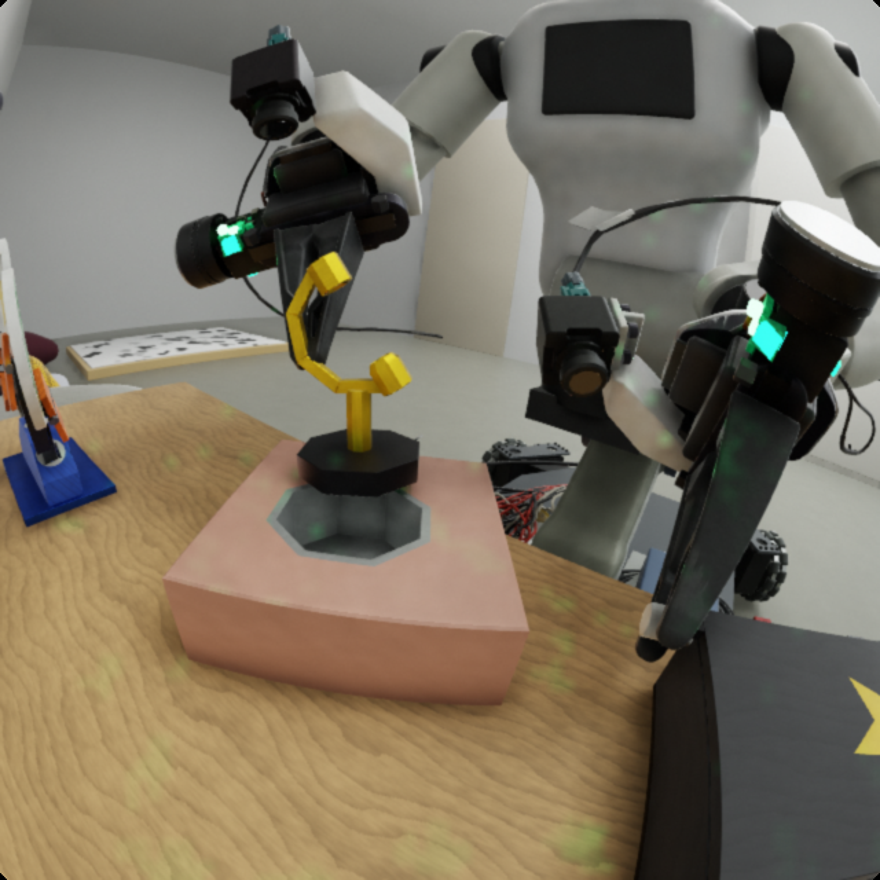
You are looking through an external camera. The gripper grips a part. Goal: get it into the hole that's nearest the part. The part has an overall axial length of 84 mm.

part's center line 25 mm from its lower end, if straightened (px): (364, 411)
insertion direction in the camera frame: [-0.12, 0.93, 0.34]
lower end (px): (360, 471)
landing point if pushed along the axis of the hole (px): (360, 475)
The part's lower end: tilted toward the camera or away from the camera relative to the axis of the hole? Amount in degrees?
1° toward
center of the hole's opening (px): (351, 514)
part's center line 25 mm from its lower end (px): (359, 410)
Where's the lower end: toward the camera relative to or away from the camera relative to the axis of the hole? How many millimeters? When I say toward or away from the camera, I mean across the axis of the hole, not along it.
30.5 mm away
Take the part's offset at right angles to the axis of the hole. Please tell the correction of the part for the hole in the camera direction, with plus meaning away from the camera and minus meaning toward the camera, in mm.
-30.5 mm
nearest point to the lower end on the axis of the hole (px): (351, 509)
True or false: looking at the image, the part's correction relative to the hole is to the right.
False
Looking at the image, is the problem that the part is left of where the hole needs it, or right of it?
It's right of it.
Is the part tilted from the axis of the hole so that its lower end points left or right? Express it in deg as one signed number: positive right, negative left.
+5
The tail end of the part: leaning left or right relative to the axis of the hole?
left
